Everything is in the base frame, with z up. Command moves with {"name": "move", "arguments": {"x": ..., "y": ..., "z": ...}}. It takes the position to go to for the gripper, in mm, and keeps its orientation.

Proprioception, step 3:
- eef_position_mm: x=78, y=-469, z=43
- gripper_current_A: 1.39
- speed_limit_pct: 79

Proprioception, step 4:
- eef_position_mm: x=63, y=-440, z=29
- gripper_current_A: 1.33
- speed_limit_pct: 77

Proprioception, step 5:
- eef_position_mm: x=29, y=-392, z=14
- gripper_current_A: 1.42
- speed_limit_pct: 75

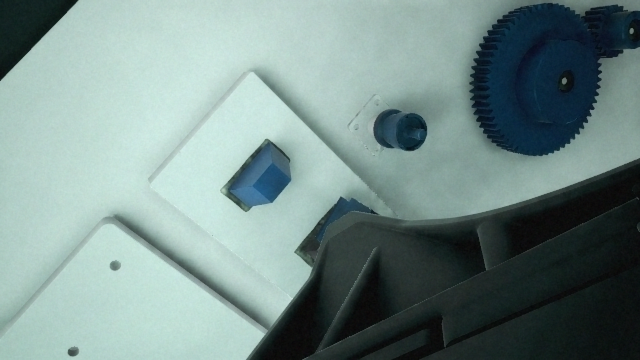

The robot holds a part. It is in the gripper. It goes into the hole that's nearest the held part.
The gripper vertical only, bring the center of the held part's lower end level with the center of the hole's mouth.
{"name": "move", "arguments": {"x": 29, "y": -392, "z": 11}}

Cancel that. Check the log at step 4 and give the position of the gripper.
x=63, y=-440, z=29

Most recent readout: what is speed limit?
75%

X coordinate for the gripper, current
29 mm
